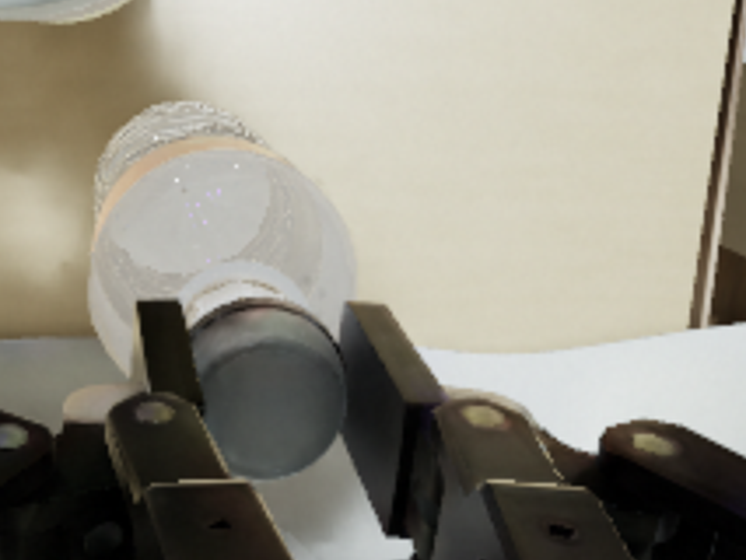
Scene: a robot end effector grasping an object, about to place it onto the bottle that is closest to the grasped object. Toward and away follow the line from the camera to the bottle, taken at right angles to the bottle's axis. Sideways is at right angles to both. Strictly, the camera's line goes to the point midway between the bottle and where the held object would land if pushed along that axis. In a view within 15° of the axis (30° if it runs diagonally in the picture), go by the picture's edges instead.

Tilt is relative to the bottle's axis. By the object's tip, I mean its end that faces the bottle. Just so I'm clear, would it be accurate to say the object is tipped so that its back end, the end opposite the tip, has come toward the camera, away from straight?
No
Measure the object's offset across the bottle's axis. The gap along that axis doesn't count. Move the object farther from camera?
Yes
